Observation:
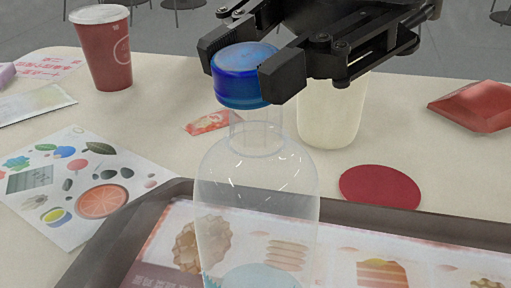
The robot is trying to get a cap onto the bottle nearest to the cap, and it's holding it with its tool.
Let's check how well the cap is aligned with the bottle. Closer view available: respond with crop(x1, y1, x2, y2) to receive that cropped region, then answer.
crop(190, 30, 330, 170)
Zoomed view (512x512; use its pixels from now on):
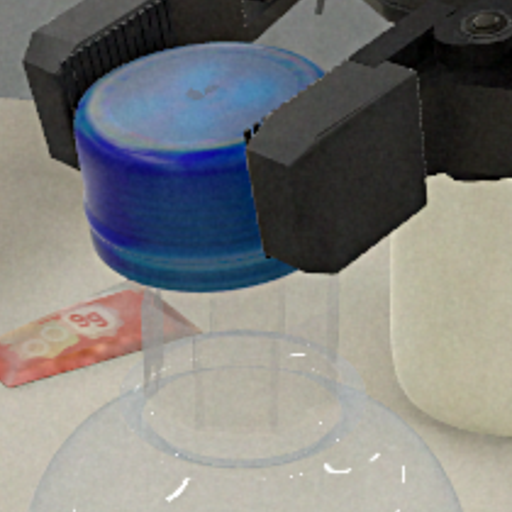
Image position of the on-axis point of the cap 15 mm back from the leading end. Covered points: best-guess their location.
(205, 111)
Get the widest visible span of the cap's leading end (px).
257 px
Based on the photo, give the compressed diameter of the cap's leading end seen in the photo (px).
133 px
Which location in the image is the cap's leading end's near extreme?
(220, 294)
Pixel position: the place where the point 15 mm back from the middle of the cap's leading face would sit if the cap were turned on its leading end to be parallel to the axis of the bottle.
(217, 106)
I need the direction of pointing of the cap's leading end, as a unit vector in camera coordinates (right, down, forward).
[0.09, 0.78, 0.62]
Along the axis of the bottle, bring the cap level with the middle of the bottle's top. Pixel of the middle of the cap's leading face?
(220, 290)
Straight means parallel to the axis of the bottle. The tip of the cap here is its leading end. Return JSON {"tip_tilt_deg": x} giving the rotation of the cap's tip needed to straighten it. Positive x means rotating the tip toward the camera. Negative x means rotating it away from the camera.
{"tip_tilt_deg": 5}
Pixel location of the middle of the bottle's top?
(241, 290)
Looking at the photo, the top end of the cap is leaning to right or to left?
left
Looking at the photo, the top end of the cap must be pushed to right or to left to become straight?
right
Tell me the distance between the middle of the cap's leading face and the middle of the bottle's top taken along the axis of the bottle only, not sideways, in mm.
9.3 mm
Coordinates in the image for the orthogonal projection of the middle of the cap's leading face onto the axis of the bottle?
(240, 223)
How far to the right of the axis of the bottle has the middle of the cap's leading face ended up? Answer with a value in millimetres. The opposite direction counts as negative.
-2.7
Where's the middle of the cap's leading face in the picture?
(219, 222)
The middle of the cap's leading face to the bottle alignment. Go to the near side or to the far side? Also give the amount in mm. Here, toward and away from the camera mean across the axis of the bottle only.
Near side, 0.3 mm
